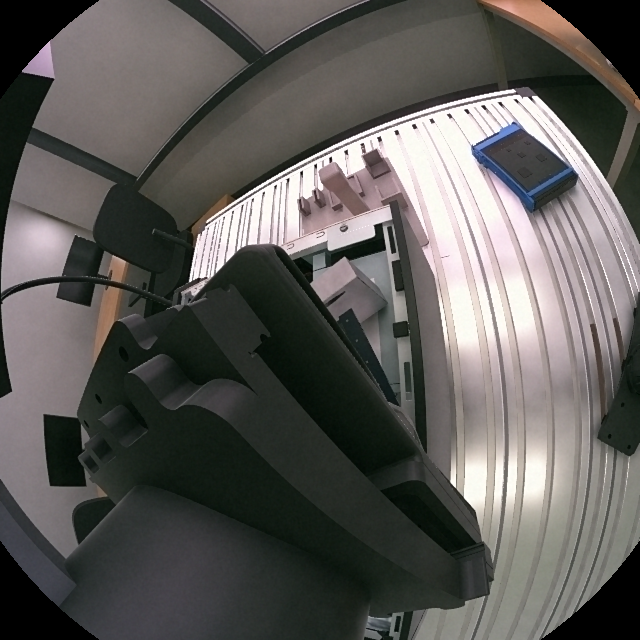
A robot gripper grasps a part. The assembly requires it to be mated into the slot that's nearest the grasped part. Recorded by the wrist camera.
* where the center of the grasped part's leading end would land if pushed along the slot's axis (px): (326,307)
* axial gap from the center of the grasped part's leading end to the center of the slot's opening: 10.9 mm
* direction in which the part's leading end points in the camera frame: [-0.35, -0.81, 0.47]
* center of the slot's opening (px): (326,305)
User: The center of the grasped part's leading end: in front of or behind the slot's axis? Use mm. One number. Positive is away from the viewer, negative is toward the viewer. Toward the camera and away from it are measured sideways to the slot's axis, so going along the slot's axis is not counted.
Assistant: +2.9
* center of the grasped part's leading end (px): (332,321)
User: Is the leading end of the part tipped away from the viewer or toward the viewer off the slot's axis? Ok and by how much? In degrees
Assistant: 0°
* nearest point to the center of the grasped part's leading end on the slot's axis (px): (333,318)
